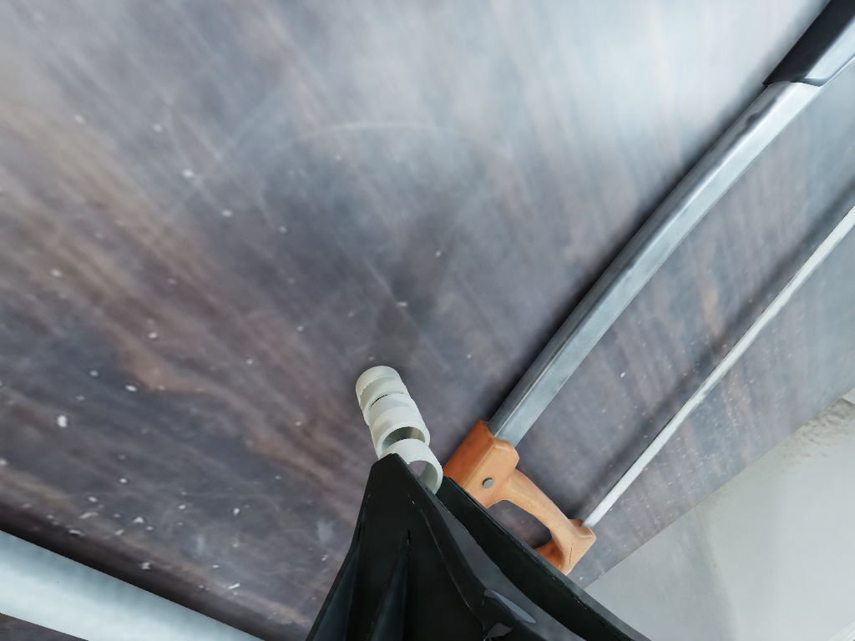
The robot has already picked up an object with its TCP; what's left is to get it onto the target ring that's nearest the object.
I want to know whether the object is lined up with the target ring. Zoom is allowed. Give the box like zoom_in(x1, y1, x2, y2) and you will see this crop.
zoom_in(340, 390, 460, 510)
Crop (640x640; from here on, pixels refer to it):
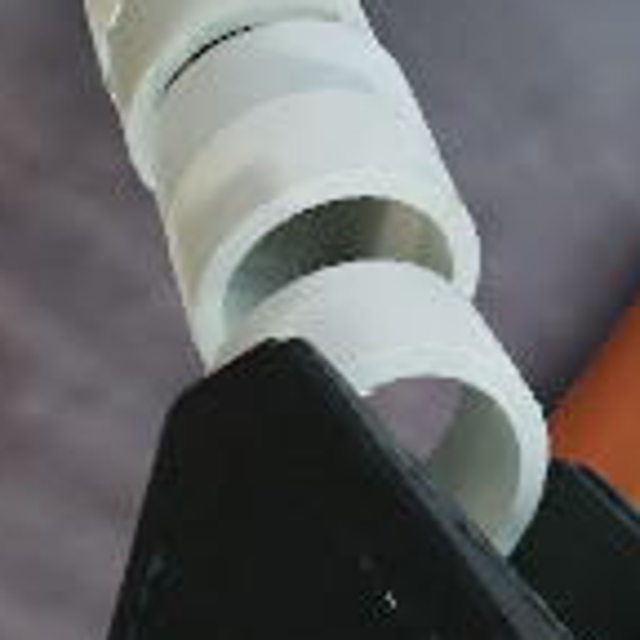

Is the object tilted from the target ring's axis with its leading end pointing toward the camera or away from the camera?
away

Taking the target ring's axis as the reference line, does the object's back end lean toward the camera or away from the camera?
toward

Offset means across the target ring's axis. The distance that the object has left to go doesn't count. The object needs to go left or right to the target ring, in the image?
Right

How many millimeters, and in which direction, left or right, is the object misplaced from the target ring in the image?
2.1 mm, left

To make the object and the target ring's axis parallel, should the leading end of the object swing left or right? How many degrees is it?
right, 5.7°
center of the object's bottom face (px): (344, 399)
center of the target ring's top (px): (339, 294)
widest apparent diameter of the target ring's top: 303 px
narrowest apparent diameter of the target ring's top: 219 px
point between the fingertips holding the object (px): (459, 386)
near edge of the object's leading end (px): (297, 276)
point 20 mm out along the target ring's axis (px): (419, 509)
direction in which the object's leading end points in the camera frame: [-0.36, -0.27, 0.89]
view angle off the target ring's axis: 44.4°
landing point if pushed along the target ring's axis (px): (310, 303)
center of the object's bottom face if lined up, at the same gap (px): (374, 389)
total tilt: 9.3°
